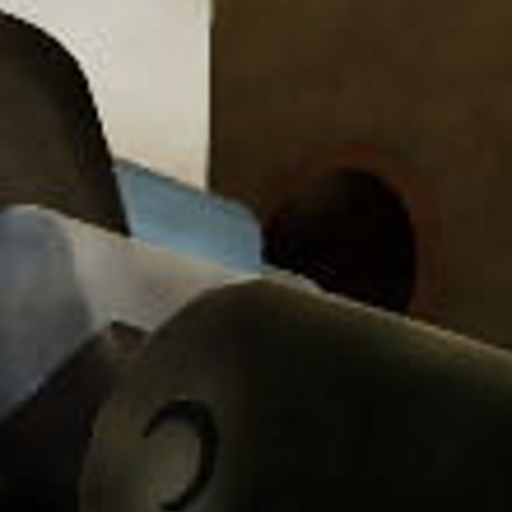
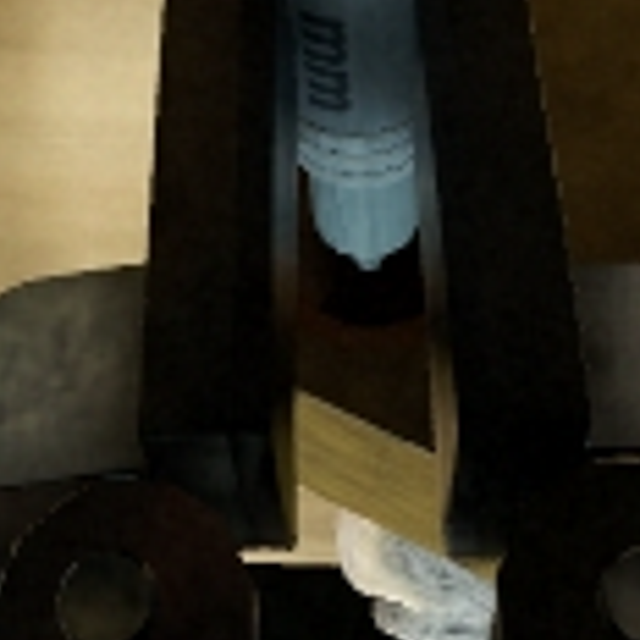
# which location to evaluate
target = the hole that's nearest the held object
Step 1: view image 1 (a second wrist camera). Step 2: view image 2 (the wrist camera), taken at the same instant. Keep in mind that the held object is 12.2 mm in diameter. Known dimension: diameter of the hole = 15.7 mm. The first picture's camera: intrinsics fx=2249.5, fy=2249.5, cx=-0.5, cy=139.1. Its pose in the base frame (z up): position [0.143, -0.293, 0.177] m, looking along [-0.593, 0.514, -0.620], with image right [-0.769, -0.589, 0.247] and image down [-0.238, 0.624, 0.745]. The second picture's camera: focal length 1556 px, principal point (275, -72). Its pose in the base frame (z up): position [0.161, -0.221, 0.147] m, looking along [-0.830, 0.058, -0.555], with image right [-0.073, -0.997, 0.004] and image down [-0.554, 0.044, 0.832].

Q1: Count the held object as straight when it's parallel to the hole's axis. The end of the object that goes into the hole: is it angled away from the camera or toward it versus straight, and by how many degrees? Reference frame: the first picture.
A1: Toward the camera, 4°
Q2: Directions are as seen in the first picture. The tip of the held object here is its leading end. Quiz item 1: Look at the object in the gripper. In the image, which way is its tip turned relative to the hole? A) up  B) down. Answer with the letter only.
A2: B
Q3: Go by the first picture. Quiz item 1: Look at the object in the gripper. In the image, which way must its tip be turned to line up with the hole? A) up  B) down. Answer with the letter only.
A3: A
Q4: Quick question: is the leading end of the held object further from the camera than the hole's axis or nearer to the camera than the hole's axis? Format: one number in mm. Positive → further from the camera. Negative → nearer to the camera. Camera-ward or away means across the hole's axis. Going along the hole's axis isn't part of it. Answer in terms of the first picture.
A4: -2.1
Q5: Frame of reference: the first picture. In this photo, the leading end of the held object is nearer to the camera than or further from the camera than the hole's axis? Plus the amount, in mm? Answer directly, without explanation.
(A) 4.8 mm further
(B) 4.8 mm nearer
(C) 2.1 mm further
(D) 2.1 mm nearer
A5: D
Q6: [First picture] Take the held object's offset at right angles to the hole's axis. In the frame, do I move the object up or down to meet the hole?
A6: up
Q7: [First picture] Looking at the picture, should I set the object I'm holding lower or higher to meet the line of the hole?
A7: higher
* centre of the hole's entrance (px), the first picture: (330, 276)
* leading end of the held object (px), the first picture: (317, 303)
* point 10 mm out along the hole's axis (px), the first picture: (228, 246)
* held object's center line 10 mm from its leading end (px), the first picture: (208, 263)
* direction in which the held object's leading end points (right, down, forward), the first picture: [0.79, 0.30, 0.53]
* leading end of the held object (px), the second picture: (370, 261)
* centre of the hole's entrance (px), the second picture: (371, 241)
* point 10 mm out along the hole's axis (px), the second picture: (368, 195)
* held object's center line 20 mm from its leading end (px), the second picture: (362, 141)
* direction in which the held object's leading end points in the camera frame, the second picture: [0.08, 0.63, 0.77]
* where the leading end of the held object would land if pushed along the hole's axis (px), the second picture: (370, 272)
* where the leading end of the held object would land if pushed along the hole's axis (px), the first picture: (342, 311)
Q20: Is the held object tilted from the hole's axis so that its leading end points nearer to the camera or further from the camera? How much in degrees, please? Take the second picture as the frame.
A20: 5° nearer
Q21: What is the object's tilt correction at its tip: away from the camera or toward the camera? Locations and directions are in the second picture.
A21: The tip needs 5° away from the camera.
